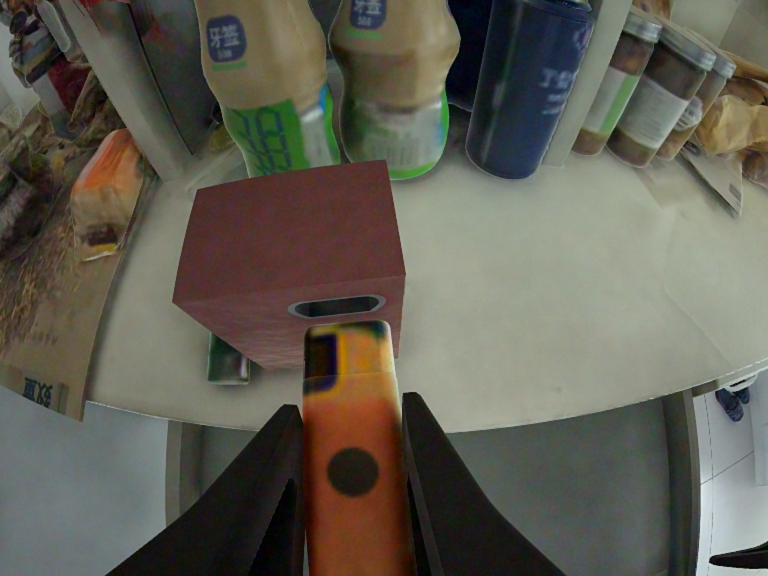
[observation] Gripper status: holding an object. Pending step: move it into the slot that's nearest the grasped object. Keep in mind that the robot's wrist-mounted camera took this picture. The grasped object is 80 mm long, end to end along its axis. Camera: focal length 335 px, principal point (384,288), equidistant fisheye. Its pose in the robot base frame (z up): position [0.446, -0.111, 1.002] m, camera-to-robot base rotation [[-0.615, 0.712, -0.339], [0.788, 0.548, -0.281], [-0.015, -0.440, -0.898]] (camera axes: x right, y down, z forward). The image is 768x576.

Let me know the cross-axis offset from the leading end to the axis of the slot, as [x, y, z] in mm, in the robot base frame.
[1.8, -1.8, -2.1]
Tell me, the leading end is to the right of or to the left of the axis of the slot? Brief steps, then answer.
Leading end at (346,329), slot at (336,307)
Gap along the axis ≈ 7.4 mm
Pushed straight in, it lands at (345,303)
Its miss has a component of 8.4 px right
Scale that way ≈ 3.67 px/mm
Offset = 8.4 / 3.67 = 2.3 mm
Answer: Right
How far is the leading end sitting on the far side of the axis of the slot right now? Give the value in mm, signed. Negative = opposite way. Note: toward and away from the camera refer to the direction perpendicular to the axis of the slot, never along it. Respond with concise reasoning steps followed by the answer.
Leading end at (346,329), slot at (336,307)
Gap along the axis ≈ 7.4 mm
Pushed straight in, it lands at (345,303)
Its miss has a component of 3.5 px to the near side
Scale that way ≈ 1.48 px/mm
Offset = 3.5 / 1.48 = 2.4 mm
Answer: -2.4
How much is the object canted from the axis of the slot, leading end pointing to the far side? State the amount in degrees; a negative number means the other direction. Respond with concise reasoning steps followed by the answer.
If it were straight, the object would be seen about 70° from end-on
It's seen about 61° from end-on
Its tail end leans 70 - 61 = 9° to the near side, so its leading end points to the far side
Answer: 9
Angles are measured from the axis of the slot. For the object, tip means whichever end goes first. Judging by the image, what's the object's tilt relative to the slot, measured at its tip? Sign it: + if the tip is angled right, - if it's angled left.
2°
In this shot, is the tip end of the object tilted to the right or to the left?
It's tilted to the right.
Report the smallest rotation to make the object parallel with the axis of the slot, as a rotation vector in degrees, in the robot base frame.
[-7, 7, 1]
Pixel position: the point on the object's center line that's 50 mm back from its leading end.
(360,532)
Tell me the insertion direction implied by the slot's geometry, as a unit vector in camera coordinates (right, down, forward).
[-0.11, -0.89, 0.44]
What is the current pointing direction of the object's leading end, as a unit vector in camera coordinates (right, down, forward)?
[-0.09, -0.81, 0.58]
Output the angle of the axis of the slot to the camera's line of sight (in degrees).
67 degrees
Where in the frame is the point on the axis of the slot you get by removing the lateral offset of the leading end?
(338,332)
